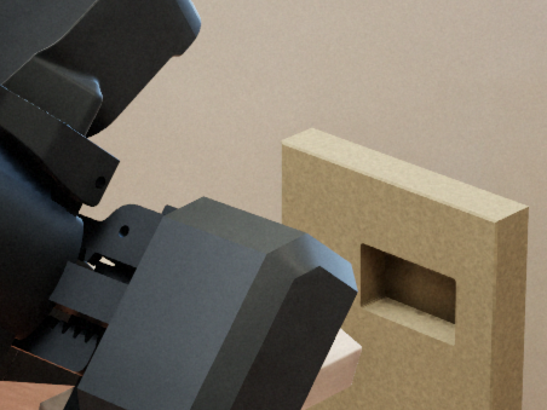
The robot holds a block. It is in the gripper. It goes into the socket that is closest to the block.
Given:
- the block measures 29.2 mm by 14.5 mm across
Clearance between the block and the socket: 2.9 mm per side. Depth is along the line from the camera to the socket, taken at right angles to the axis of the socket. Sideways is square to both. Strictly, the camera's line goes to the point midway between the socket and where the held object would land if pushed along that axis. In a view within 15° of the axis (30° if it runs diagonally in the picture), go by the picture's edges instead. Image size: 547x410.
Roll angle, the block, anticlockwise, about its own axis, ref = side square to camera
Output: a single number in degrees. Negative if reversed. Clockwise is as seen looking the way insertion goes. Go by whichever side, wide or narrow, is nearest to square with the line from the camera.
+34.4
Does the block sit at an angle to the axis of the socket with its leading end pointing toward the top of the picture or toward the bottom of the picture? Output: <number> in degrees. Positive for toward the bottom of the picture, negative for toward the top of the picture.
-0.4
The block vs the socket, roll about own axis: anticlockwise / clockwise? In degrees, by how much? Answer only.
18.7° clockwise
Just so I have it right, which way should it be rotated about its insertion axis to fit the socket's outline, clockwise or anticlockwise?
Anticlockwise
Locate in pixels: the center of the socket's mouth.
(407, 293)
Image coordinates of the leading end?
(320, 334)
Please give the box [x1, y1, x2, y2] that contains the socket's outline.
[359, 242, 456, 346]
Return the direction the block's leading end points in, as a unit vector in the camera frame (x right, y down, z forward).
[0.70, -0.29, 0.65]
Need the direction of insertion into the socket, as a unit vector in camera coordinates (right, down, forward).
[0.68, -0.27, 0.68]
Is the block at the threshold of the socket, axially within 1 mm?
No
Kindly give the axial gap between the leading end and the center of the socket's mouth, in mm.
35.1
